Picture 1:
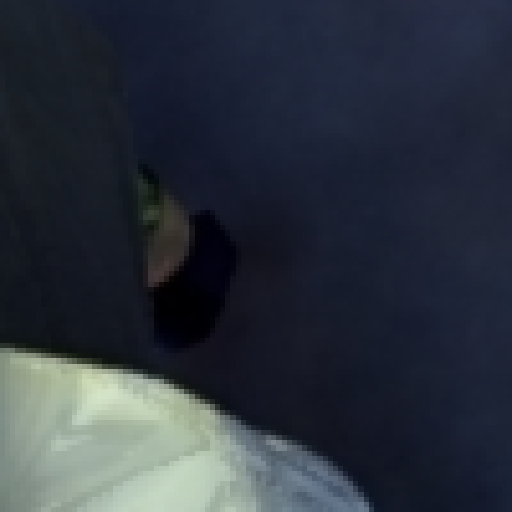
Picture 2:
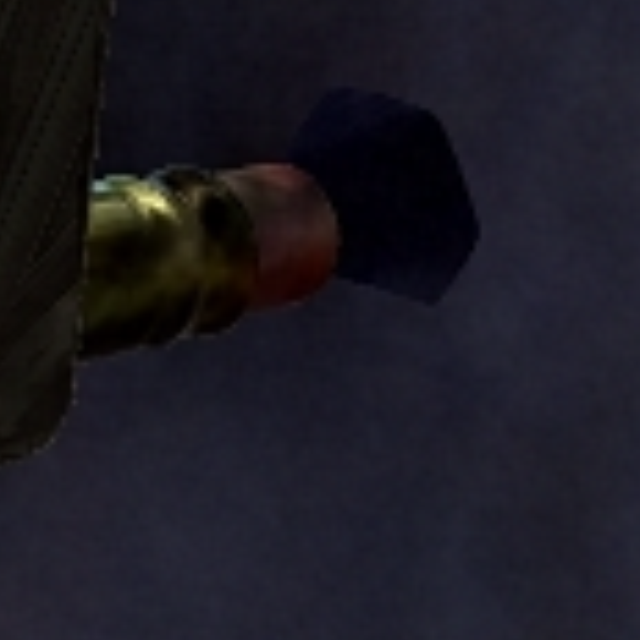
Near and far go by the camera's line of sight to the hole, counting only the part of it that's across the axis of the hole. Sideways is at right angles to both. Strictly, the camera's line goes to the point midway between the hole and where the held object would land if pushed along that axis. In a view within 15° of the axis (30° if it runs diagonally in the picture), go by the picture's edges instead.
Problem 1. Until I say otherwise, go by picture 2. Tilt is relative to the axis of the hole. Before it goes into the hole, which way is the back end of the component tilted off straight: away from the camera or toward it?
The back end is tilted 6° away from the camera.
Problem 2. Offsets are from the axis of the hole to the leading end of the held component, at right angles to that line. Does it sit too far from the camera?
Yes.
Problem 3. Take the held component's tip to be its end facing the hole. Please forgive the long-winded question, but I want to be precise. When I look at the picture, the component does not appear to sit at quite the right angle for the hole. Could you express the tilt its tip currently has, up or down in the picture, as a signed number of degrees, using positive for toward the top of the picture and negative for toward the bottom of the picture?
-9°
